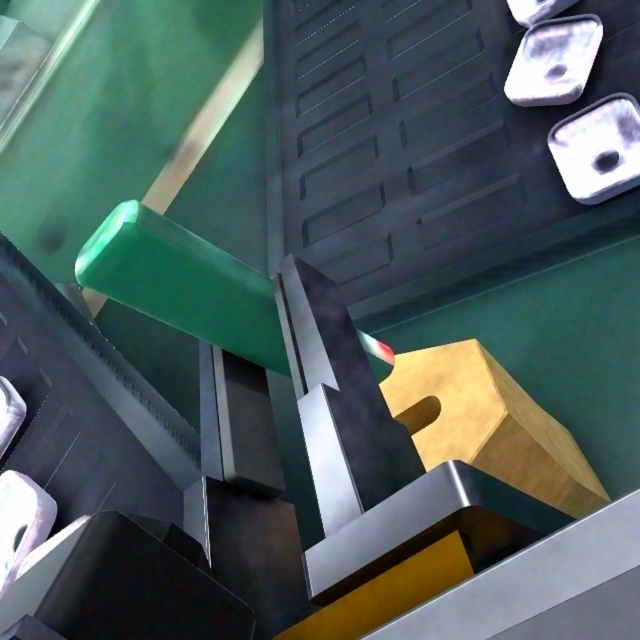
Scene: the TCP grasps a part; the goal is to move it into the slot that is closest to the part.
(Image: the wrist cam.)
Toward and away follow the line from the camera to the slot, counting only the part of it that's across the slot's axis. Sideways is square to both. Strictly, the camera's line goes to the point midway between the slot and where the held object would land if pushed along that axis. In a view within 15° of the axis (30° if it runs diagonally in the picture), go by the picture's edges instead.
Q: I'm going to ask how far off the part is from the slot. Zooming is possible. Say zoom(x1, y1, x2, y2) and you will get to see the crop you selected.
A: zoom(120, 150, 510, 540)
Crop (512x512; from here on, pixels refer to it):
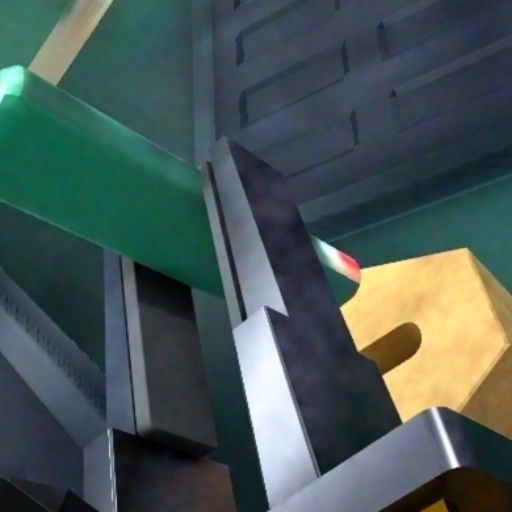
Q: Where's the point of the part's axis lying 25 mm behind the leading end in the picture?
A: (246, 256)
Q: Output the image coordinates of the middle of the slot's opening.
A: (381, 356)
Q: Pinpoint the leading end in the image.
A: (326, 297)
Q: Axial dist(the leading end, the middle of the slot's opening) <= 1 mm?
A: No
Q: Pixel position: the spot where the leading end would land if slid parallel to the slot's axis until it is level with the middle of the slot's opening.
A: (385, 350)
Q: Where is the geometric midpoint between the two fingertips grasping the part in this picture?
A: (192, 214)
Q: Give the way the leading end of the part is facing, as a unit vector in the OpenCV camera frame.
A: [0.67, 0.38, 0.64]
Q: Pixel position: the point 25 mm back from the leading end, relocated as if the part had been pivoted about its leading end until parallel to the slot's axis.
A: (248, 229)
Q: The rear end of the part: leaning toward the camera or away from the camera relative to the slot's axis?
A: Toward
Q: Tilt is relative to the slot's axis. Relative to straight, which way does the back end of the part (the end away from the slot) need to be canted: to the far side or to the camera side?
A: Far side
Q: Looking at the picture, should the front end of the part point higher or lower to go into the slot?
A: lower
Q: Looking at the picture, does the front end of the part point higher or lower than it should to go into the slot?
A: higher
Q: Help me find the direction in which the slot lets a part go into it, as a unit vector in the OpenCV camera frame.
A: [0.66, 0.59, 0.47]
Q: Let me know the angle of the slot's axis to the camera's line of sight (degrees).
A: 50°
